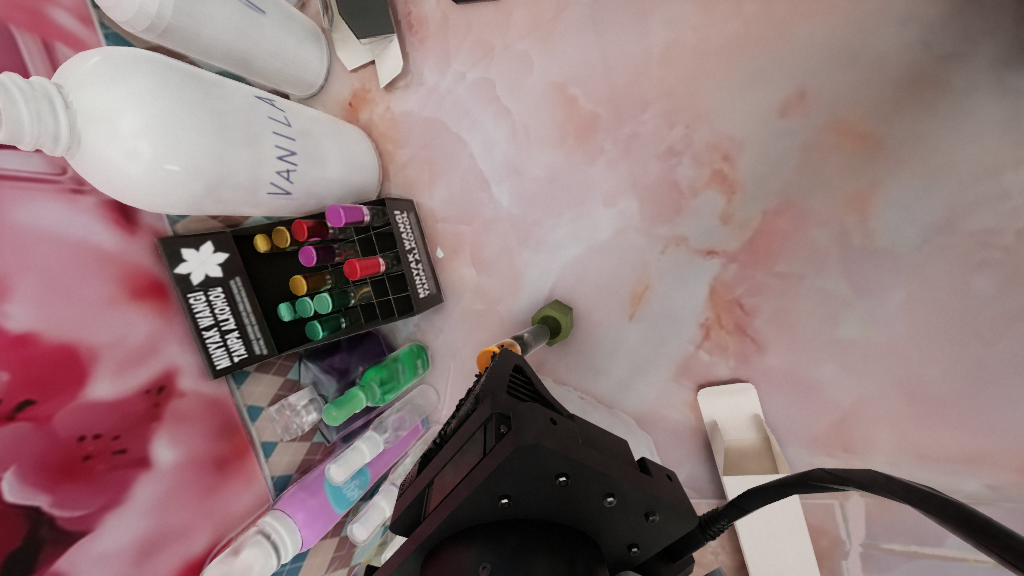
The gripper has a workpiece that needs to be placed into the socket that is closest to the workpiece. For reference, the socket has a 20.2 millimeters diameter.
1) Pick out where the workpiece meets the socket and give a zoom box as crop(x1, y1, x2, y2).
crop(500, 290, 600, 390)
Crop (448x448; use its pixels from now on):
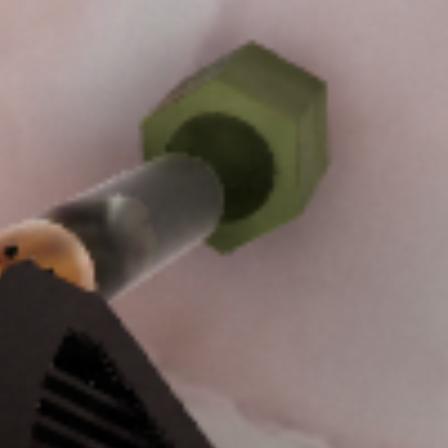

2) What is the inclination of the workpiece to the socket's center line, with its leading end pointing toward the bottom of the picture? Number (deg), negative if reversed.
7

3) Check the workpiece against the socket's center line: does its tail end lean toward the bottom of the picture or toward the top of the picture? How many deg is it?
up, 7°

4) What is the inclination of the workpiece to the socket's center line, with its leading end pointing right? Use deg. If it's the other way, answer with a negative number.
5

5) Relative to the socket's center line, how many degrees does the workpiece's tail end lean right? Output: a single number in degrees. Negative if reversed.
-5

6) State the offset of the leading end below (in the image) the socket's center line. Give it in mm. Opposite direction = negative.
4.8

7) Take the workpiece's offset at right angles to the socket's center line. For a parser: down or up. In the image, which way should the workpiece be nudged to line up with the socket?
up

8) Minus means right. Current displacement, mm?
5.5 mm

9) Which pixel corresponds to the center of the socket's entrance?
(218, 168)

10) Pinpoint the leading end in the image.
(182, 197)

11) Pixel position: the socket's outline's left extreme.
(163, 161)

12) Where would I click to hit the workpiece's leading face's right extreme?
(226, 203)

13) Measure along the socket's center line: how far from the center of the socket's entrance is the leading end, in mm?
4.0 mm

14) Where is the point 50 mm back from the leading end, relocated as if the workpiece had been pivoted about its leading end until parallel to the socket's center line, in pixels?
(94, 304)

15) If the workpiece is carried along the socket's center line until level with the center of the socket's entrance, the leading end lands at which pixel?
(188, 190)

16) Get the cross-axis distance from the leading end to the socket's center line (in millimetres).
7.3 mm
